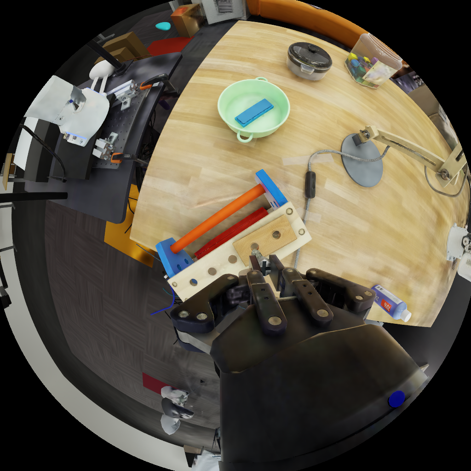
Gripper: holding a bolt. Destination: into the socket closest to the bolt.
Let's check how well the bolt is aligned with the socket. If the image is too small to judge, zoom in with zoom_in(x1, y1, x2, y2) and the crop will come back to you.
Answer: zoom_in(210, 200, 310, 300)
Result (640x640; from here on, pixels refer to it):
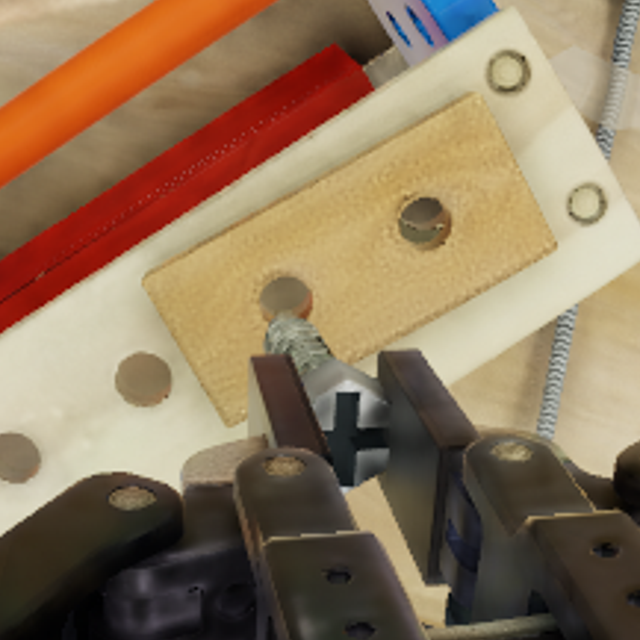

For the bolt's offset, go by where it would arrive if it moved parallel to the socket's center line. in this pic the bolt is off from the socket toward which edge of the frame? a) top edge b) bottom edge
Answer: a

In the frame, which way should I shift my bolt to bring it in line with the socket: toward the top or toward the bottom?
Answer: bottom

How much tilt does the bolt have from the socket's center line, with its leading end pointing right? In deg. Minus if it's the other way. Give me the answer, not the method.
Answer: -9.0

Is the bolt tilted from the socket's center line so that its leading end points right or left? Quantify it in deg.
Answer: left, 9.0°

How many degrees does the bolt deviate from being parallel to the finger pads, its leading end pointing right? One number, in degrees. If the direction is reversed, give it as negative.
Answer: -2.5

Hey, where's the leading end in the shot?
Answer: [284, 329]

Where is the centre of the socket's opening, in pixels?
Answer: [286, 302]

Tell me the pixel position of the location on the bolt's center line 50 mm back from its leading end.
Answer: [343, 437]

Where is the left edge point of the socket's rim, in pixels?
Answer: [259, 301]

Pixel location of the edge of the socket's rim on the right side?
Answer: [312, 302]

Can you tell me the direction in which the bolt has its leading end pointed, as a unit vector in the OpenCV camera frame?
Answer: [-0.08, -0.24, 0.97]

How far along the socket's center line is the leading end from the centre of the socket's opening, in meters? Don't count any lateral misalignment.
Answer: Unclear when looking along the axis: roughly 0.0140 to 0.0390 m. A look from the side would settle it.

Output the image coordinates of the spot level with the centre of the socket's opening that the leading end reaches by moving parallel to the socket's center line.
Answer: [280, 291]

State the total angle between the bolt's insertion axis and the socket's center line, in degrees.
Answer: 10.3°
